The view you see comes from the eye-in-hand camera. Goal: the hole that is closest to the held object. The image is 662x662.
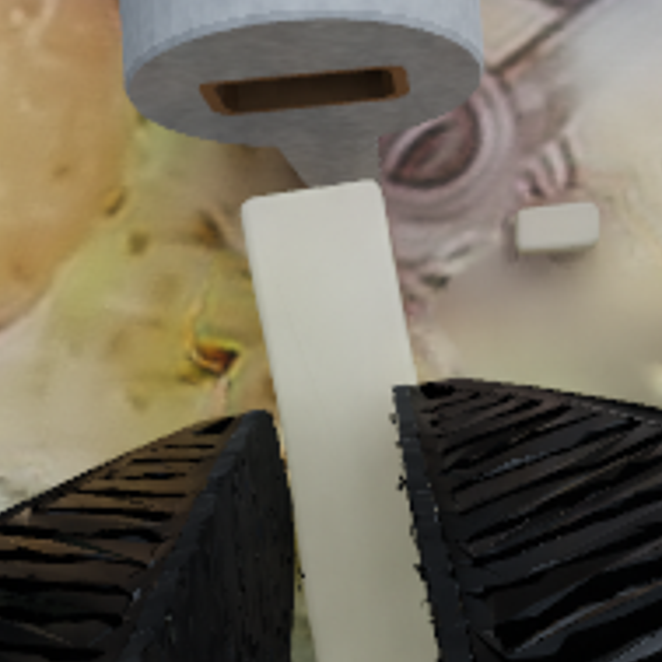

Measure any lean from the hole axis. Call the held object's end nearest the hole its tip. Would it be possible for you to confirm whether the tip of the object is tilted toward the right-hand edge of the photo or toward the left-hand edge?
It is tilted toward the left-hand edge.
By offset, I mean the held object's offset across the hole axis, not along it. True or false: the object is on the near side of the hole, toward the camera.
True
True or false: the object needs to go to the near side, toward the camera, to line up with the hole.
False
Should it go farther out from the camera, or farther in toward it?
Farther out from the camera, 1.9 mm.
